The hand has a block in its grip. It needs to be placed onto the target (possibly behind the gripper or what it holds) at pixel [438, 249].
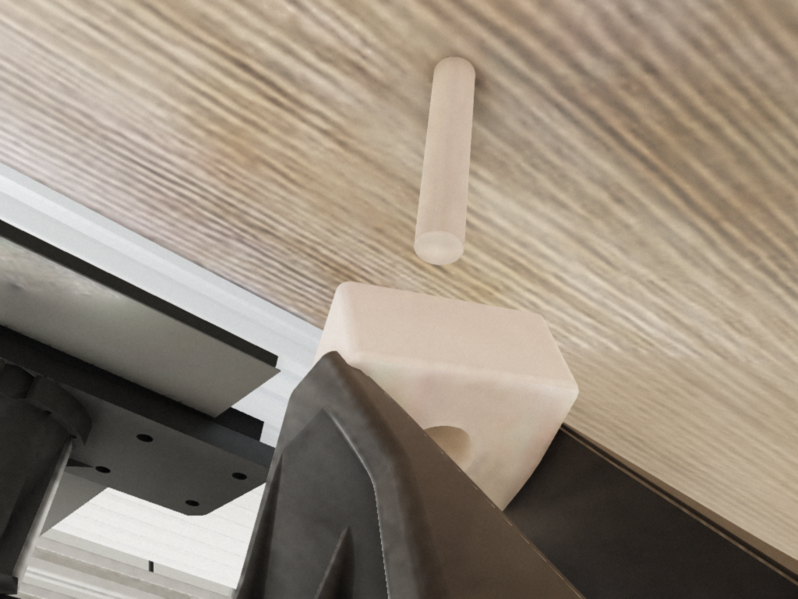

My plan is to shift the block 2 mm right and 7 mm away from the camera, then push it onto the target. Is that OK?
Not yet. Swing the block's tail end 14 deg left and 17 deg away from the camera, pivoting on its leading end. Then make that move, and slide it straight on.

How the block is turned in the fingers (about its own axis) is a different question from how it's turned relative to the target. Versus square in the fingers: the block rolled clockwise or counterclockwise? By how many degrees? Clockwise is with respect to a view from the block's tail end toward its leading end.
counterclockwise, 10 deg
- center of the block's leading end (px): [413, 377]
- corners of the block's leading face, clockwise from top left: [339, 277], [546, 314], [474, 457], [287, 437]
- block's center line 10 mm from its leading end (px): [427, 426]
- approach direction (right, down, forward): [0.10, -0.79, 0.61]
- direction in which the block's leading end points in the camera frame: [-0.16, -0.58, 0.80]
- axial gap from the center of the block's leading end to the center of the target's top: 31 mm
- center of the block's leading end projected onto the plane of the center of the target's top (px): [430, 222]
